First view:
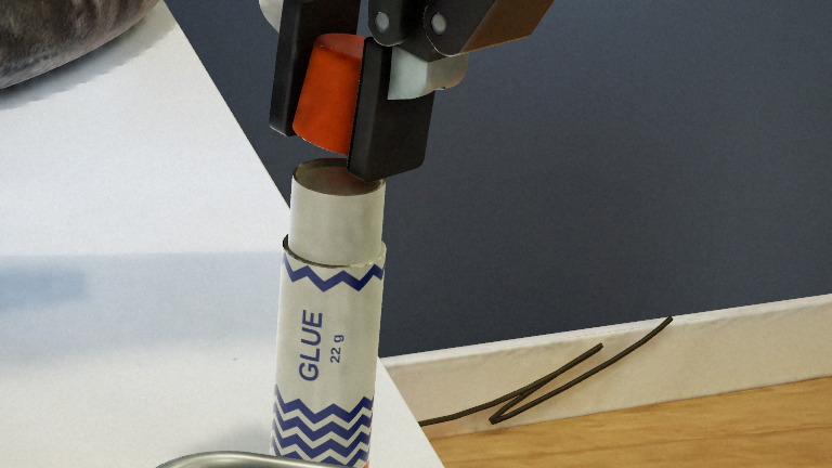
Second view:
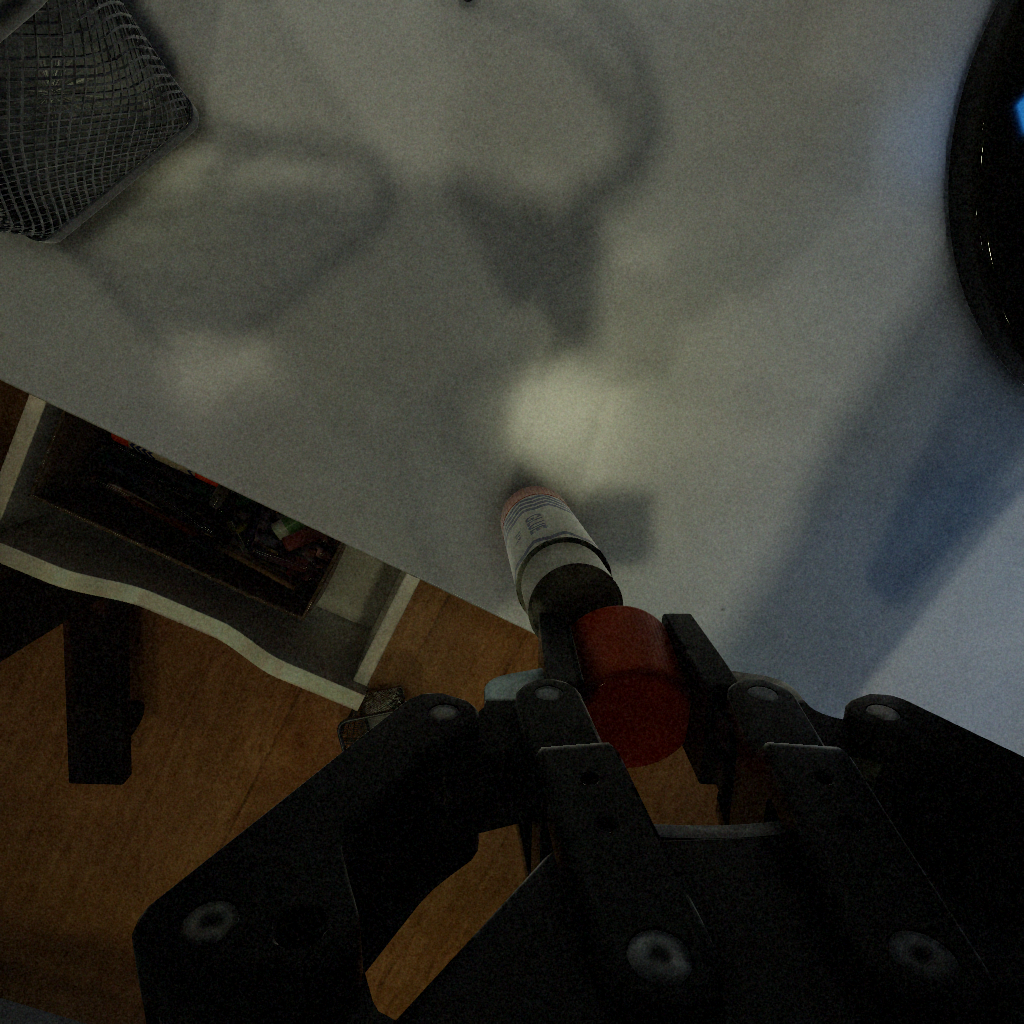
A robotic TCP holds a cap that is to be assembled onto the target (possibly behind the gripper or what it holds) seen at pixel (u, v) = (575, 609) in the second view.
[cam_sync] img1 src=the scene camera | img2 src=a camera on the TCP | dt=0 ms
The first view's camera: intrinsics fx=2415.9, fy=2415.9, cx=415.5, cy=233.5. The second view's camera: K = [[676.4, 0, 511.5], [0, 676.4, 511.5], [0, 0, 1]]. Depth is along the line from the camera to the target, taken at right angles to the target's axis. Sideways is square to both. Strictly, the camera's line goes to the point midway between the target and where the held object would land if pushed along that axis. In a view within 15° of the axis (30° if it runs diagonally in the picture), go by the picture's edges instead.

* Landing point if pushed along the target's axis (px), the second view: (611, 645)
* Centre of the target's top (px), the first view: (339, 176)
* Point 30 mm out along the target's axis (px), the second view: (600, 662)
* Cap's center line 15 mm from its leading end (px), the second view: (625, 693)
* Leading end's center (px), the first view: (343, 139)
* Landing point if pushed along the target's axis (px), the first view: (342, 155)
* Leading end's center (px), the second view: (615, 652)
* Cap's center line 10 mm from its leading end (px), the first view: (353, 102)
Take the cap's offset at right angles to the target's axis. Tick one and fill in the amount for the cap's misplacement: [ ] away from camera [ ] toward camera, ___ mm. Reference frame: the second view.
Away from camera, 13 mm
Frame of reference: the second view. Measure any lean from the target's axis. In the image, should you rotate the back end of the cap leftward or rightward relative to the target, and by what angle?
Rightward, 8°
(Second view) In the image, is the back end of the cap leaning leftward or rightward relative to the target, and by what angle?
Leftward, 8°
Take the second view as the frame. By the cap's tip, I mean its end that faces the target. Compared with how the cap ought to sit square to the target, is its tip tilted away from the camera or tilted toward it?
Toward it
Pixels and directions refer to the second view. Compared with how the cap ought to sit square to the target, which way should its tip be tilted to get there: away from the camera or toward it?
Away from the camera
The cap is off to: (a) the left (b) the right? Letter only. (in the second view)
b
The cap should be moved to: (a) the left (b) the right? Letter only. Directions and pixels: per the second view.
a
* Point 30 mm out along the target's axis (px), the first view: (347, 65)
